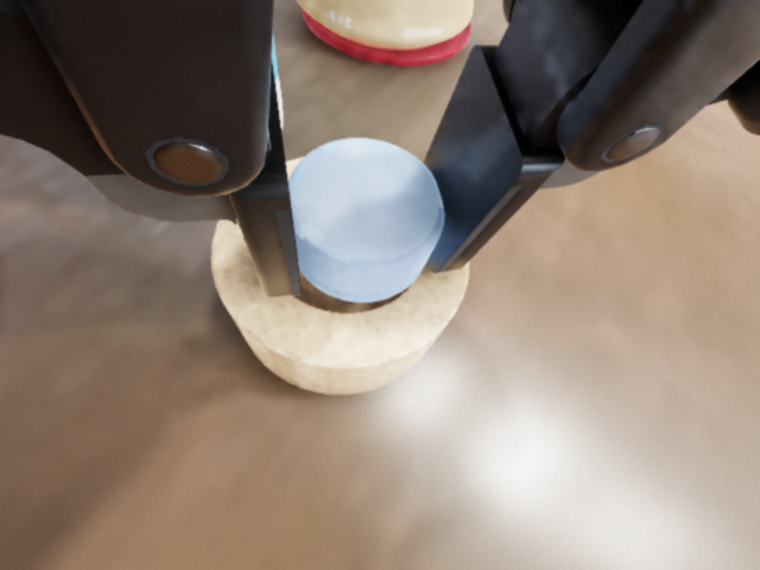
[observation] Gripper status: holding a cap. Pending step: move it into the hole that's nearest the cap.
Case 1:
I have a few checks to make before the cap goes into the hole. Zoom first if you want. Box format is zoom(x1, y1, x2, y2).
zoom(150, 60, 510, 420)
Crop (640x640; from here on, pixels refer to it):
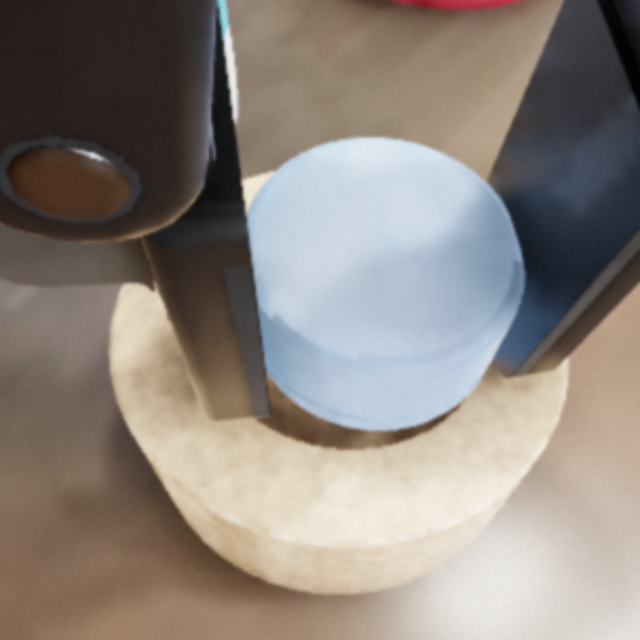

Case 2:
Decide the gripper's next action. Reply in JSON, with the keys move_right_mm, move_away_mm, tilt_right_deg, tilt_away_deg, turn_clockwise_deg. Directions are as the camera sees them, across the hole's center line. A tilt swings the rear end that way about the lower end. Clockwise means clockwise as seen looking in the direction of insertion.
{"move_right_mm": -3.0, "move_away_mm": 0.7, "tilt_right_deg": -1, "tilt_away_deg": 5, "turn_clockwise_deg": 0}
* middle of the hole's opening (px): (350, 321)
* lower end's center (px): (374, 317)
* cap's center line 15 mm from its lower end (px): (388, 245)
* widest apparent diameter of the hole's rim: 283 px
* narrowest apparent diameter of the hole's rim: 230 px
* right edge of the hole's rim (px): (487, 336)
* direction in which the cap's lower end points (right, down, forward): [-0.14, 0.39, 0.91]
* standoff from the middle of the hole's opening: 2.2 mm
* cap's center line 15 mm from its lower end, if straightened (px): (385, 234)
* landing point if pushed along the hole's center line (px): (373, 327)
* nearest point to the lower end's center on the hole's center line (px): (351, 310)
